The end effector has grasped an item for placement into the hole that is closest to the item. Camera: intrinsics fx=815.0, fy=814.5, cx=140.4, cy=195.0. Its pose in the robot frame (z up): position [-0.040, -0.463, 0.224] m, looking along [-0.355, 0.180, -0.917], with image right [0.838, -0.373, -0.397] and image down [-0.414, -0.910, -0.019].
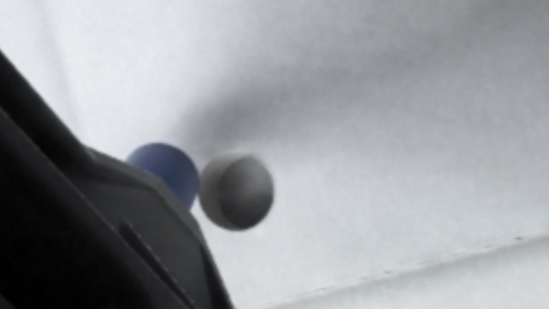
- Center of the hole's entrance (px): (235,190)
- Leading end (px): (159,180)
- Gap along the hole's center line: 15 mm
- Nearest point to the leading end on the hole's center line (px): (213,188)
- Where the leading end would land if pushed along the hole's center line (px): (185,182)

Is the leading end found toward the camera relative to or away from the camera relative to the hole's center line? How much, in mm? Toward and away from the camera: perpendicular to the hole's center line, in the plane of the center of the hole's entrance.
Away, 11 mm

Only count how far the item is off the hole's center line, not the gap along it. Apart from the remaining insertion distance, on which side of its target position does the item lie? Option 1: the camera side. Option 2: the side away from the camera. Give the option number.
2

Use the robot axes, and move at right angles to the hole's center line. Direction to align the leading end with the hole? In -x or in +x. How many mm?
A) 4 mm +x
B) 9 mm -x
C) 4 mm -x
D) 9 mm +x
D

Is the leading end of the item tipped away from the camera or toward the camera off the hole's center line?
Away

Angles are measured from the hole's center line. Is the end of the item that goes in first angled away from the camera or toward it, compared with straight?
away

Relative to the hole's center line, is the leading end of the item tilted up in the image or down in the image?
Up

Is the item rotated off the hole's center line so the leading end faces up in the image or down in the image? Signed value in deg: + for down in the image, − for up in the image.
-18

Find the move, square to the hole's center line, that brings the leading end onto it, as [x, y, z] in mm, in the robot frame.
[9.4, -6.2, 0.0]

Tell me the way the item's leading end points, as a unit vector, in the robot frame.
[-0.04, 0.37, -0.93]

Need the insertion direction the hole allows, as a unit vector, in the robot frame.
[0.00, 0.00, -1.00]
